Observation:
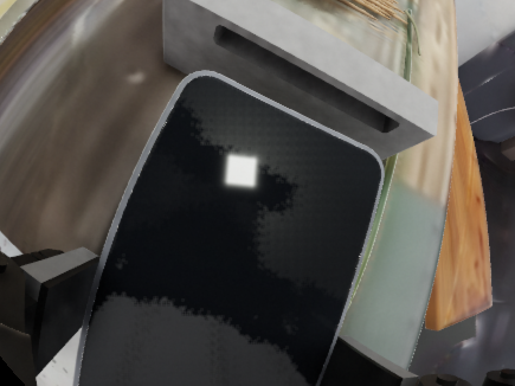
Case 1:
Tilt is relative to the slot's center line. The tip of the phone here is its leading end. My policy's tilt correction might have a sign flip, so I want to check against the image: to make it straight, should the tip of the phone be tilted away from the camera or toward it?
The tip should be tilted away from the camera.
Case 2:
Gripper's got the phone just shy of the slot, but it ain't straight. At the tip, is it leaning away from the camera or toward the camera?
Toward
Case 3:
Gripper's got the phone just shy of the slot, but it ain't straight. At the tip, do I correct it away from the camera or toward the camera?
Away
